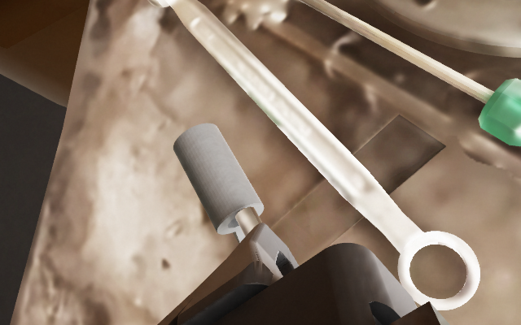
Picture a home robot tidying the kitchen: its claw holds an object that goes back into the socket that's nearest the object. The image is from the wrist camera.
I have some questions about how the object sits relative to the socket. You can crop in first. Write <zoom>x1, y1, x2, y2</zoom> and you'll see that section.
<zoom>170, 160, 270, 260</zoom>
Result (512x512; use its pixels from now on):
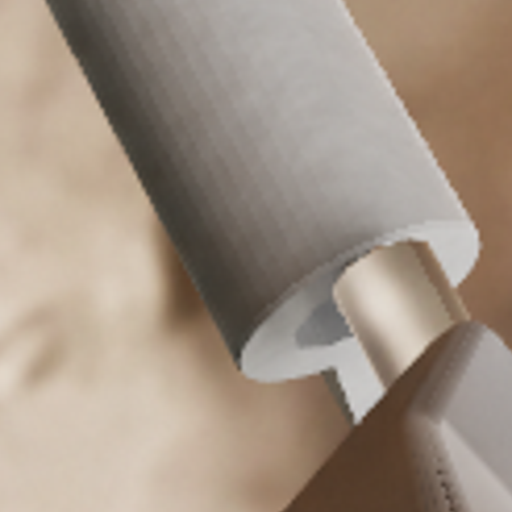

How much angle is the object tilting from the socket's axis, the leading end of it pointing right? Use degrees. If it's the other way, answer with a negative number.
1

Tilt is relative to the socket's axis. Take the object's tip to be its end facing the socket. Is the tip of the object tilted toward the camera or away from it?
away

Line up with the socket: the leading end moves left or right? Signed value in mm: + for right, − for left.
-2.5

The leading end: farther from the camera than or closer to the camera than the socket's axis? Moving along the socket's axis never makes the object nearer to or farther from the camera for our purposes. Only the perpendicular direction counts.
closer

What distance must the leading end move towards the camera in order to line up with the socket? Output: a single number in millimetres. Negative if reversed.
-12.6
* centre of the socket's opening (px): (361, 306)
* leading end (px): (381, 271)
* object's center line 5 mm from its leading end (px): (412, 328)
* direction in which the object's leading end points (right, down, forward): [-0.45, -0.76, 0.46]
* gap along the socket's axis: 2.8 mm
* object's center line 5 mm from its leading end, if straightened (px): (414, 329)
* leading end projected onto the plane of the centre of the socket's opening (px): (363, 239)
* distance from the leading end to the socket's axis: 12.9 mm
